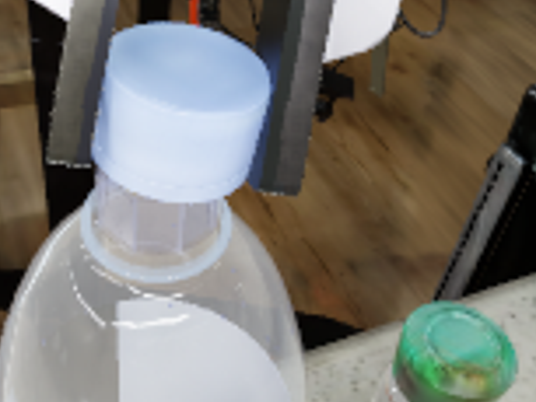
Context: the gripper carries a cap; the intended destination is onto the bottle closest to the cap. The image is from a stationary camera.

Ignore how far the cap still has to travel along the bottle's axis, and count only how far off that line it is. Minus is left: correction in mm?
-2.1 mm
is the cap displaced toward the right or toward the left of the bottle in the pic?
toward the right
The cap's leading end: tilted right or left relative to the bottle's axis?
Left
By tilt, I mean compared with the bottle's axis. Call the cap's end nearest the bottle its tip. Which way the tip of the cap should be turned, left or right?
It should be turned to the right.
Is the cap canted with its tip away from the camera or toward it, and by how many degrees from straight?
Tip toward the camera, 5.0°
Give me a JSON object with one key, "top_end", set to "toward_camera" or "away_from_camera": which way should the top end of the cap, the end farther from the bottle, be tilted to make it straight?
{"top_end": "toward_camera"}
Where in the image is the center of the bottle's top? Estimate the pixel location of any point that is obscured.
(158, 157)
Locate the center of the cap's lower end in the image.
(170, 148)
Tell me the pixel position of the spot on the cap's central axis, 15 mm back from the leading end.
(185, 80)
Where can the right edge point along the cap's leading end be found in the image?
(250, 160)
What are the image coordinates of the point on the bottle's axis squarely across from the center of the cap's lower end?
(159, 143)
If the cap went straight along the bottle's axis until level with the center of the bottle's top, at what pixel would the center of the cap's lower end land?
(169, 162)
